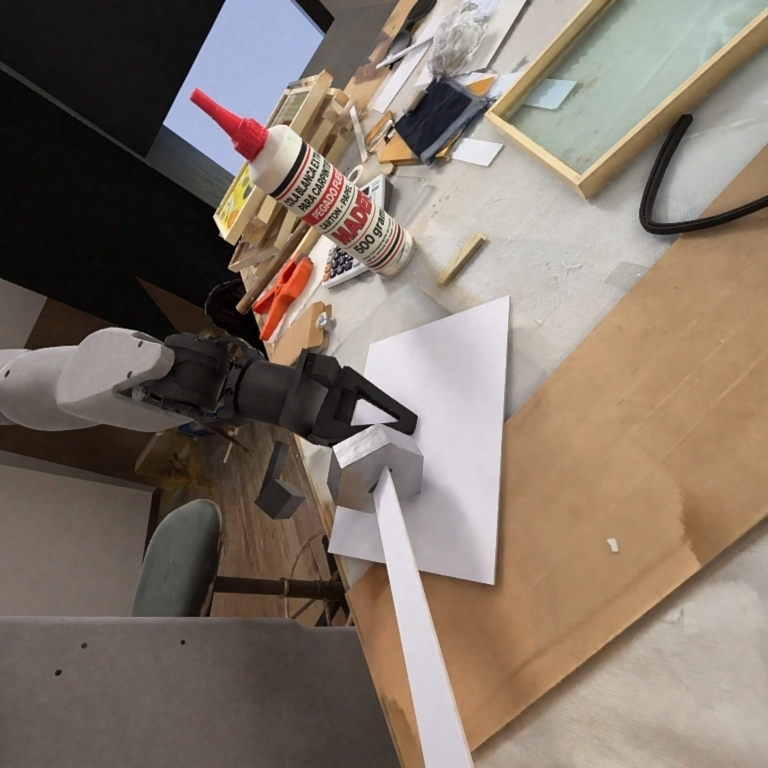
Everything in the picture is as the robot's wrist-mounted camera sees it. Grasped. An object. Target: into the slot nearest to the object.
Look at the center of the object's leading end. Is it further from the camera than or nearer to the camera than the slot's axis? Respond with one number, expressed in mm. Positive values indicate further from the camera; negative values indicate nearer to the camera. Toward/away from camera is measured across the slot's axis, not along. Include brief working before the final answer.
Leading end at (380, 480), slot at (380, 481)
Gap along the axis ≈ 6.1 mm
Pushed straight in, it lands at (377, 473)
Its miss has a component of 7.6 px nearer to the camera
Scale that way ≈ 0.85 px/mm
Offset = 7.6 / 0.85 = 8.9 mm
Answer: -8.9

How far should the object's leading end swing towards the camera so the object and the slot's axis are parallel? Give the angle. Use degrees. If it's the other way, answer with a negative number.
21

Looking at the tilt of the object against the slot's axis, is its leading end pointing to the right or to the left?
Right

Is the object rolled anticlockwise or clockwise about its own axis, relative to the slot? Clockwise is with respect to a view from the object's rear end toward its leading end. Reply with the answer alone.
Anticlockwise

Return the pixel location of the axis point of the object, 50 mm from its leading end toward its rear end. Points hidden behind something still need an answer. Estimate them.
(391, 525)

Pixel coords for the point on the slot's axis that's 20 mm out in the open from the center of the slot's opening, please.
(390, 502)

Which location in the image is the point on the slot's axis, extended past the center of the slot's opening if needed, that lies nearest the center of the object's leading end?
(383, 487)

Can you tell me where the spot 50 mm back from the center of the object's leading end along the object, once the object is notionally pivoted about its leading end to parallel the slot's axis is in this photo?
(409, 539)
